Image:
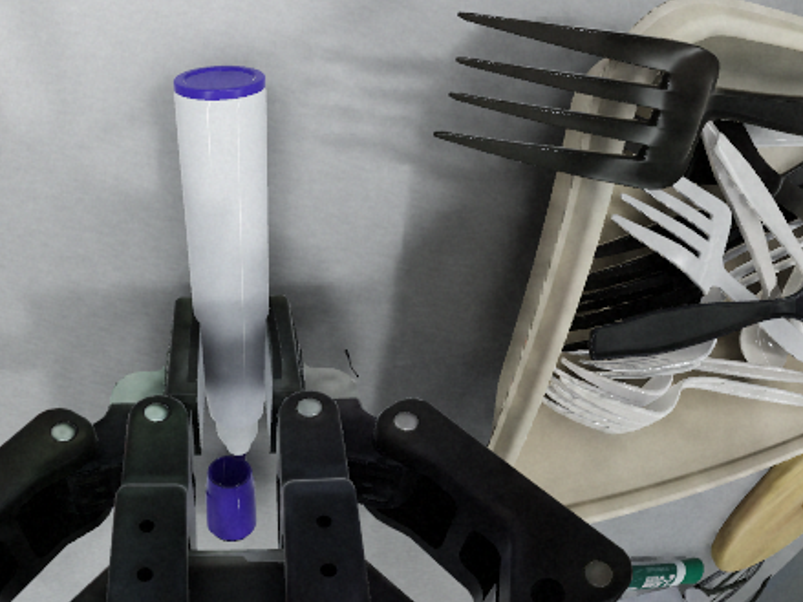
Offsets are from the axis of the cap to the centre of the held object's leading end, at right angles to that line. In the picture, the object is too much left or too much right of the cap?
Too much right
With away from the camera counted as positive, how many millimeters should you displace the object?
5 mm
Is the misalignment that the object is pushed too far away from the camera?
No
